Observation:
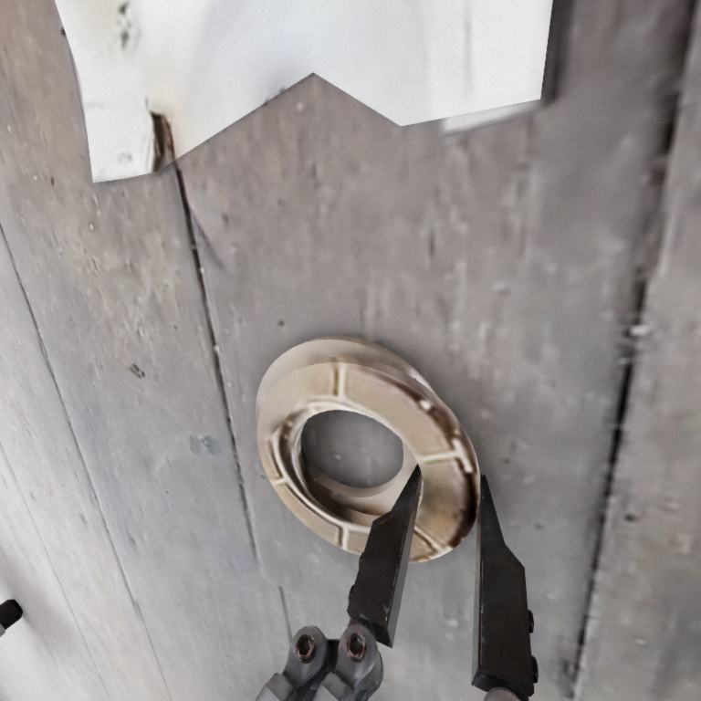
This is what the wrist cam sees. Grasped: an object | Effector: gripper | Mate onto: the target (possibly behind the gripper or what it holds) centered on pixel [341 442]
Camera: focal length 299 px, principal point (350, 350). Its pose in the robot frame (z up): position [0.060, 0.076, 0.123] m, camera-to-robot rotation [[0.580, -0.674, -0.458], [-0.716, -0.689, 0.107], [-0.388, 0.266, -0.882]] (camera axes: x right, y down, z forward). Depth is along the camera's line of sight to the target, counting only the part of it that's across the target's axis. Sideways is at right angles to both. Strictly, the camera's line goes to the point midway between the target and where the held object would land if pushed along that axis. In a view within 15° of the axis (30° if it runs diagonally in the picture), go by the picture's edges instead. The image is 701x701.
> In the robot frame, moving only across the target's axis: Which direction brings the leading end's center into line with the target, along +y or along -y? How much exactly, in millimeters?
+y, 11 mm
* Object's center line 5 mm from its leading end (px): (354, 469)
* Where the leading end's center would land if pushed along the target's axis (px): (362, 455)
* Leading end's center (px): (358, 461)
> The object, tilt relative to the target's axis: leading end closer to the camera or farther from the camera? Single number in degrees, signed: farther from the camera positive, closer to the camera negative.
-2
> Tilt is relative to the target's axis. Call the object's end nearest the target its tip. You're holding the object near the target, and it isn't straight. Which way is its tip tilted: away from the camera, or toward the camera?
toward
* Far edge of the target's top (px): (301, 503)
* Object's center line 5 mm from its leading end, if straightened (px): (354, 468)
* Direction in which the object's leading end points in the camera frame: [0.38, -0.32, 0.87]
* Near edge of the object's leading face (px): (418, 380)
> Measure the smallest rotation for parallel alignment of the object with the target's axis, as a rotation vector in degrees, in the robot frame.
[-3, 2, 0]
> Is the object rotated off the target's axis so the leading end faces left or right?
Left
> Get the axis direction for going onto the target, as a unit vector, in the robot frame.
[0.00, 0.00, -1.00]
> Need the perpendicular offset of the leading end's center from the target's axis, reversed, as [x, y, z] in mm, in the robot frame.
[-3.6, 11.1, 0.0]
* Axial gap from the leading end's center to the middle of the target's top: 5 mm
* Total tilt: 3°
